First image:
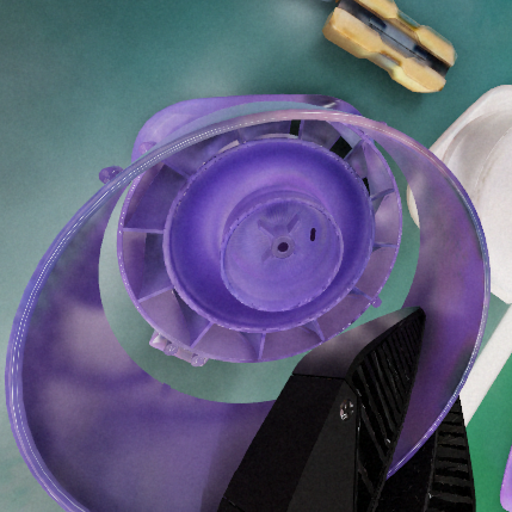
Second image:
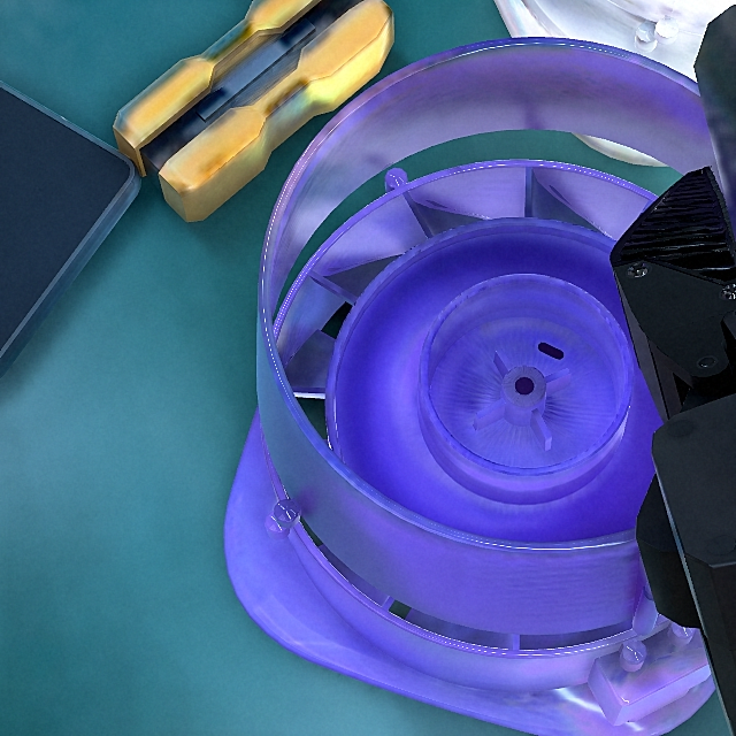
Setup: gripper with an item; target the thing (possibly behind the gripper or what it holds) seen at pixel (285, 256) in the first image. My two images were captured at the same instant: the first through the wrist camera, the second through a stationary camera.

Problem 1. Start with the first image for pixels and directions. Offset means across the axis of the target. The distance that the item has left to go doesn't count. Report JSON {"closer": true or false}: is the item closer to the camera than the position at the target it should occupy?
{"closer": false}

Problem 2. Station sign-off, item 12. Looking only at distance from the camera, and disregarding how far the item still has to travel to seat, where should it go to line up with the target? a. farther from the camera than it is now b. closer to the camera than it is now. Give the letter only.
b

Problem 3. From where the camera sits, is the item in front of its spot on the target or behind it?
behind
